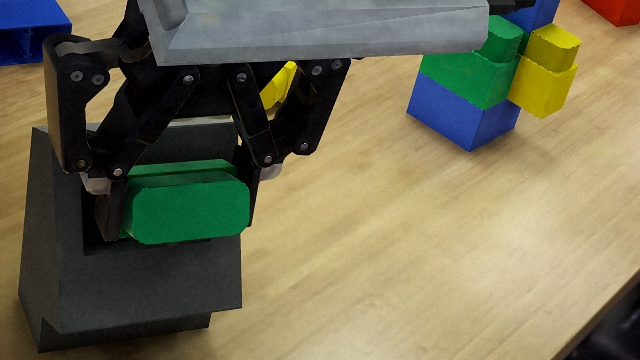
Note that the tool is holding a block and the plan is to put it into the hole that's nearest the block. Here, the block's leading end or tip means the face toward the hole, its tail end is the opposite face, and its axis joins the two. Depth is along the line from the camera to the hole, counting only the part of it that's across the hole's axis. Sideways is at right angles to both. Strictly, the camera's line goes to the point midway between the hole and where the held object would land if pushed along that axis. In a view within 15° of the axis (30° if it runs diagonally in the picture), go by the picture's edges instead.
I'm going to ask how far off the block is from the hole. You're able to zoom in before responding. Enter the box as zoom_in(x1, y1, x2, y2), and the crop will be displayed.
zoom_in(0, 50, 310, 360)
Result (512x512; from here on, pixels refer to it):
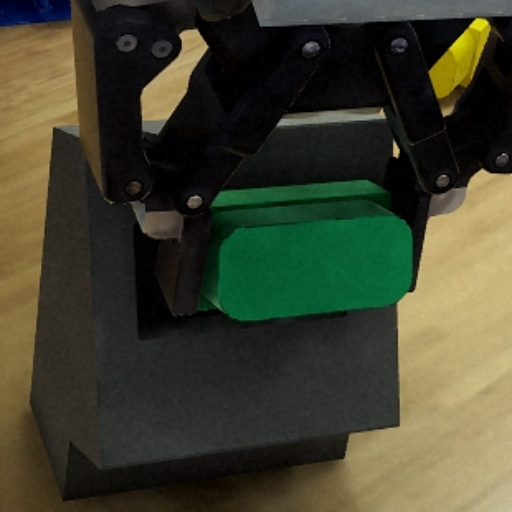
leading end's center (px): (273, 236)
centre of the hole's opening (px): (243, 271)
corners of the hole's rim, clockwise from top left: (132, 223), (344, 204), (347, 316), (138, 340)
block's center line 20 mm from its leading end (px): (295, 251)
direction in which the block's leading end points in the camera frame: [-0.44, -0.22, 0.87]
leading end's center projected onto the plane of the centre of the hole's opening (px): (268, 234)
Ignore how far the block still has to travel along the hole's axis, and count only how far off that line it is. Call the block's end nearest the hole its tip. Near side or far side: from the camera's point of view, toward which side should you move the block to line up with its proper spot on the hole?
Near side
